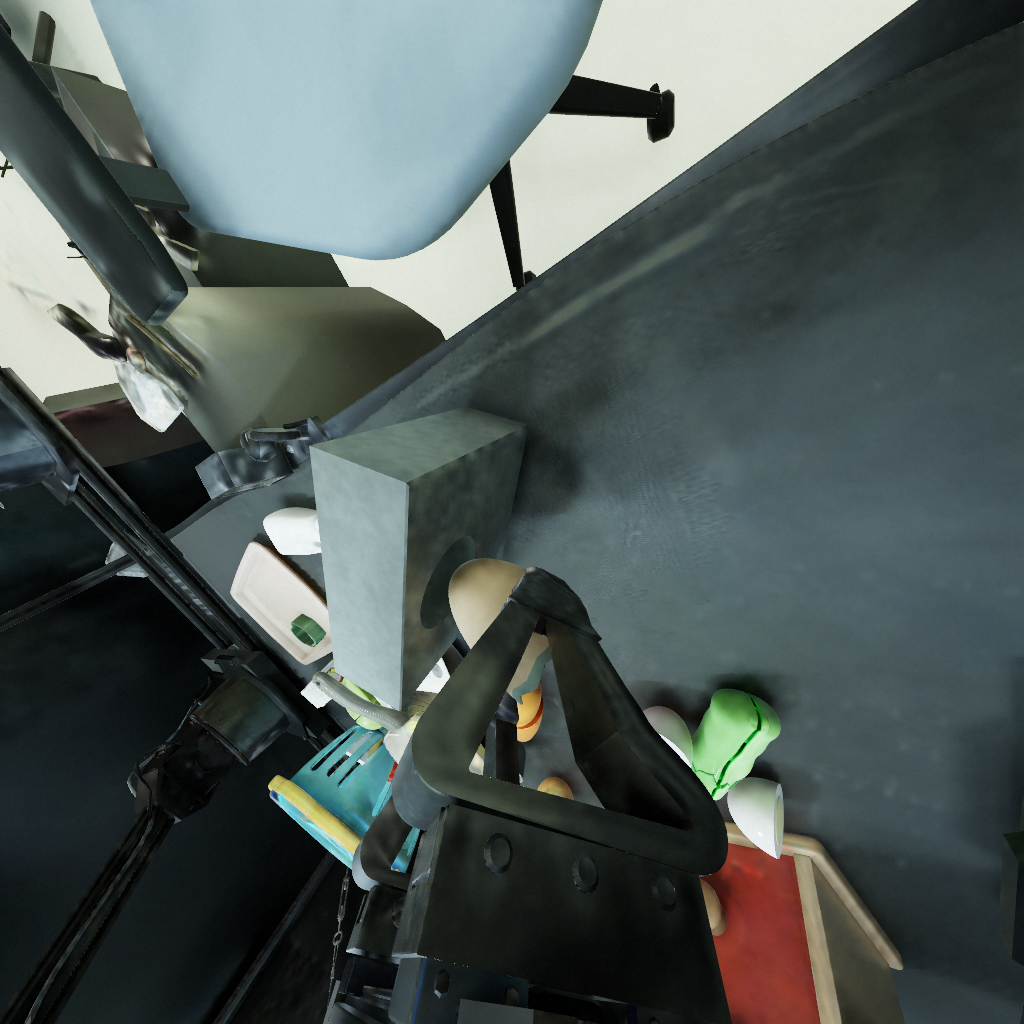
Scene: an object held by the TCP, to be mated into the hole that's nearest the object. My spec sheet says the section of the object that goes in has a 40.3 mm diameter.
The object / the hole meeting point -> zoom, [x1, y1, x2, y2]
[350, 420, 600, 670]
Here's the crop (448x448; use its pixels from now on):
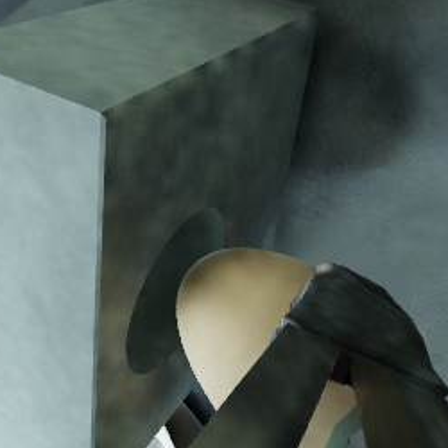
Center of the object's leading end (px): (191, 269)
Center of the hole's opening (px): (180, 289)
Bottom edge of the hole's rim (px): (140, 374)
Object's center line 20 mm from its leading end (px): (256, 324)
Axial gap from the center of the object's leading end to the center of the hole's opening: 2.3 mm
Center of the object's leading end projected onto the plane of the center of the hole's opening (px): (183, 266)
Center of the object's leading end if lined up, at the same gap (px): (188, 293)
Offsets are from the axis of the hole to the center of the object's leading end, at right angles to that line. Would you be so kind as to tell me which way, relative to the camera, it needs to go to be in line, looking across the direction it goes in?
Away from the camera
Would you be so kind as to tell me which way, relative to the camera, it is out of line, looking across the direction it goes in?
Toward the camera
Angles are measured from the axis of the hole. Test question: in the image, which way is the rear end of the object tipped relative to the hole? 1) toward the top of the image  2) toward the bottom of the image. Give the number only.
2
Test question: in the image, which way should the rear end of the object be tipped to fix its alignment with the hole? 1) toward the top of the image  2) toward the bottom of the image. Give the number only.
1
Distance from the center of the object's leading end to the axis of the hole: 7.2 mm
